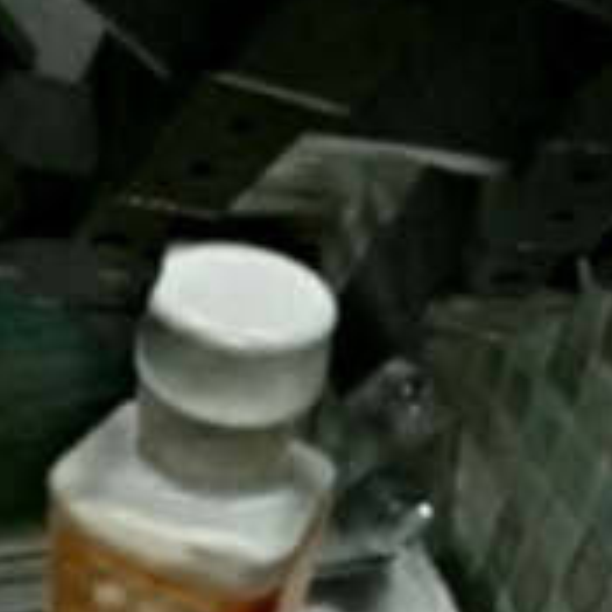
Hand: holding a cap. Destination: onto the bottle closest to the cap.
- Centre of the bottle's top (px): (220, 383)
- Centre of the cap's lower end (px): (229, 368)
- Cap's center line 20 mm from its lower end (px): (241, 292)
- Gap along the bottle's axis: 5.1 mm
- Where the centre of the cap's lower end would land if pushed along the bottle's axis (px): (226, 388)
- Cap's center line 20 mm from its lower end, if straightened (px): (241, 284)
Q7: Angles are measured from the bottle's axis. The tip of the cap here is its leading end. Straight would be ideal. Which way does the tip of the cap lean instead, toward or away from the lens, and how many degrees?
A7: Away from the lens, 11°
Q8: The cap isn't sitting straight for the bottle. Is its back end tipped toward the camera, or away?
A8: Toward
